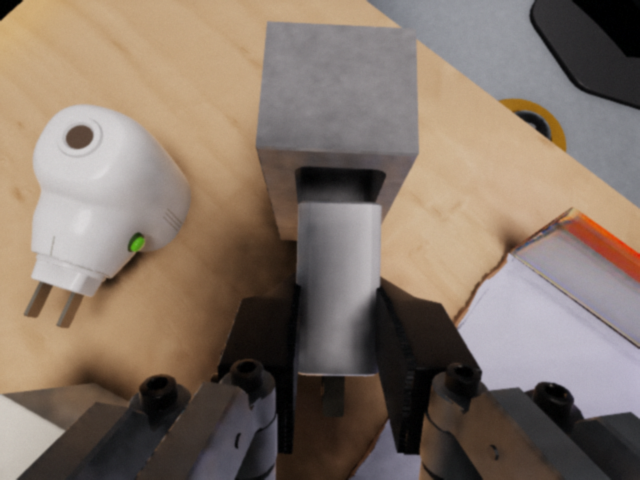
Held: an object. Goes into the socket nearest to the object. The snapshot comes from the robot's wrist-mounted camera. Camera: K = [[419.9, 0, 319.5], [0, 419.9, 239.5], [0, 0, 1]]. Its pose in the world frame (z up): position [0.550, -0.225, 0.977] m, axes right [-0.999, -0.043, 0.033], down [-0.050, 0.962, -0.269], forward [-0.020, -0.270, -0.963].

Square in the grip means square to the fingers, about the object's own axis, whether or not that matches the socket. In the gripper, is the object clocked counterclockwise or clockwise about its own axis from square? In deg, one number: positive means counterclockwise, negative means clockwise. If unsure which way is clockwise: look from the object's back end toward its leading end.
-1

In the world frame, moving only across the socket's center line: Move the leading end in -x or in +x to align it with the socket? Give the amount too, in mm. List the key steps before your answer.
Move right ≈ 0.1 mm, along [-1.00, 0.00, 0.06]
Move away from the camera ≈ -1.0 mm, along [-0.06, 0.00, -1.00]
x: 0.1 × -1.0 + -1.0 × -0.06 = 0.0 mm
Final answer: 0.0 mm

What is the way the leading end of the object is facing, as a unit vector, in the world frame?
[0.02, -0.97, 0.23]

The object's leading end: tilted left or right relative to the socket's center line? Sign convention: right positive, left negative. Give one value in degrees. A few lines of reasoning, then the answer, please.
Leading end at [336, 207]
50 mm back along its center line: [332, 369]
If it were straight, that would be at [330, 375]
The difference has a component of 1.8 px right
At about 3.4 px/mm, that's 1.8 / 3.4 = 0.5 mm
Its back end leans asin(0.5 / 50) = 1° that way, so its leading end points left
Final answer: -1

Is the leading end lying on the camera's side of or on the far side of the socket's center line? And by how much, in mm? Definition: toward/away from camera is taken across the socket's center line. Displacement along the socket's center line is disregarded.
Far side, 1.0 mm

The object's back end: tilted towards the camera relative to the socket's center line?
No

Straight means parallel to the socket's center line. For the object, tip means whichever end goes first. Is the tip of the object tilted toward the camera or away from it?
toward

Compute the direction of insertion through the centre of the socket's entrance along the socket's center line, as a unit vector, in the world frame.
[0.00, -1.00, 0.00]

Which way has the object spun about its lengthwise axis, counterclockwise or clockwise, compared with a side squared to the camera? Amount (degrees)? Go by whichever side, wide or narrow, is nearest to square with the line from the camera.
Clockwise, 4°
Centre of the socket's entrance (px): [337, 193]
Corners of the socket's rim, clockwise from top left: [294, 165], [388, 170], [370, 215], [298, 211]
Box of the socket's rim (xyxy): [294, 165, 388, 215]
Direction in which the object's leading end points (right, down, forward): [0.02, -1.00, 0.04]
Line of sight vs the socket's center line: 68°
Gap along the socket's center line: 4.2 mm
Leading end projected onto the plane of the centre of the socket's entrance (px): [337, 195]
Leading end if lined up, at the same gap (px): [336, 206]
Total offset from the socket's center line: 1.0 mm
